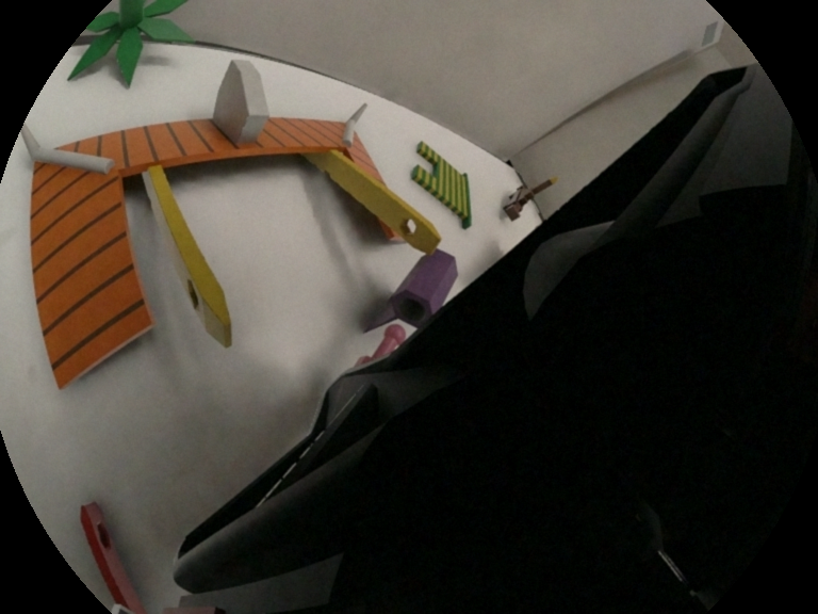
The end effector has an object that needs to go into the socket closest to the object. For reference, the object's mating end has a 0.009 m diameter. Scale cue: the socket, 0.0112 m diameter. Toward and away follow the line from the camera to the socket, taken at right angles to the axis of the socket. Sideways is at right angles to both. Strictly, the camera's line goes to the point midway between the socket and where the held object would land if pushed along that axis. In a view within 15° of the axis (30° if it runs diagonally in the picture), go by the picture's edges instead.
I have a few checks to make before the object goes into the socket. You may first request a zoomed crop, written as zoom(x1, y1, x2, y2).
zoom(350, 280, 460, 390)
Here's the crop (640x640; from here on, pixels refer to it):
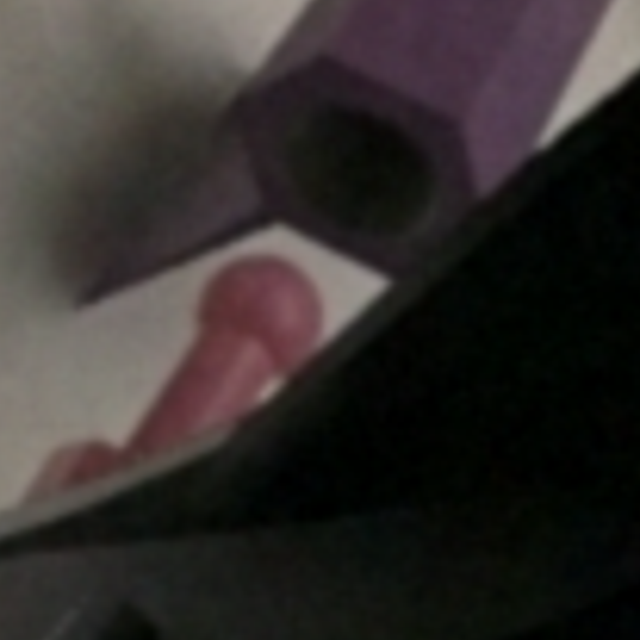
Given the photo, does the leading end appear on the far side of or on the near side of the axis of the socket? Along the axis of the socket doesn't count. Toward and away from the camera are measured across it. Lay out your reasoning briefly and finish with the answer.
Leading end at [288, 271], socket at [358, 173]
Gap along the axis ≈ 5.1 mm
Pushed straight in, it lands at [318, 225]
Its miss has a component of 65.4 px to the far side
Scale that way ≈ 9.6 px/mm
Offset = 65.4 / 9.6 = 6.8 mm
Answer: Far side
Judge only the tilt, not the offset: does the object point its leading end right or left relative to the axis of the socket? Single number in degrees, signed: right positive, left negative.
0
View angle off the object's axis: 58°
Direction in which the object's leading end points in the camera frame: [0.44, -0.68, 0.59]
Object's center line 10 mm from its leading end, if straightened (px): [226, 369]
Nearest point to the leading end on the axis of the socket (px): [328, 219]
